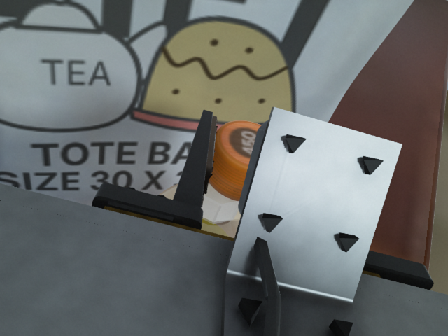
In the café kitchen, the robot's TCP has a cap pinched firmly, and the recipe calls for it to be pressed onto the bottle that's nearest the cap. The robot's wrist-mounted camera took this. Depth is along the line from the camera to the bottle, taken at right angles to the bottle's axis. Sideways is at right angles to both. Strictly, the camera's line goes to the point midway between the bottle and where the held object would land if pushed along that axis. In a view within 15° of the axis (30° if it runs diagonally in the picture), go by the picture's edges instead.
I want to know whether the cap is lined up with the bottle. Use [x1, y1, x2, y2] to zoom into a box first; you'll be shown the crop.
[190, 110, 330, 250]
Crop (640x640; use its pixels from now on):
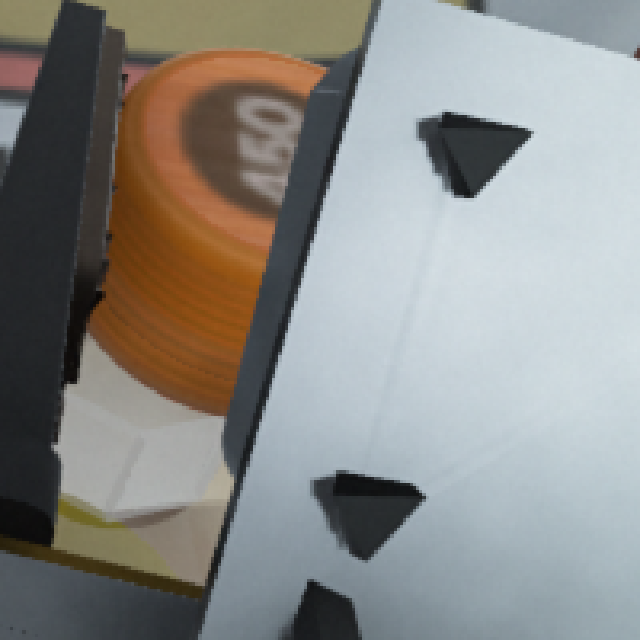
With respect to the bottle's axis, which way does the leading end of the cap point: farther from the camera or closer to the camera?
Closer
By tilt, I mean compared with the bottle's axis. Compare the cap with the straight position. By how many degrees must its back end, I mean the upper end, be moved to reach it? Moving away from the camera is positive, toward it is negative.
-6°
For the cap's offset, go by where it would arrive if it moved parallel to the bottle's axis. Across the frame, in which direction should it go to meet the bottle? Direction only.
left
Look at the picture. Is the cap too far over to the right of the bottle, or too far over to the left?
right
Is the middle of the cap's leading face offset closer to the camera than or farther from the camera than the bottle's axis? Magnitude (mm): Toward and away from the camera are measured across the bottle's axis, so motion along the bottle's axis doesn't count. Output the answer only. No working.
3 mm farther
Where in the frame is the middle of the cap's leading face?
[224, 293]
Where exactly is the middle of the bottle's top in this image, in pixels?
[147, 327]
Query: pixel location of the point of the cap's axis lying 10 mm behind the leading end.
[255, 221]
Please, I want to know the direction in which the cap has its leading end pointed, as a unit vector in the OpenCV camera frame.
[-0.27, 0.67, 0.69]
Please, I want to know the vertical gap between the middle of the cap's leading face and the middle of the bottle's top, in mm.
6
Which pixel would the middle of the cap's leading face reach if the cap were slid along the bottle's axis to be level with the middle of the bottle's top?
[206, 330]
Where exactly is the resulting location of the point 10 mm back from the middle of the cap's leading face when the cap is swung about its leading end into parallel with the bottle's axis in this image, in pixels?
[254, 230]
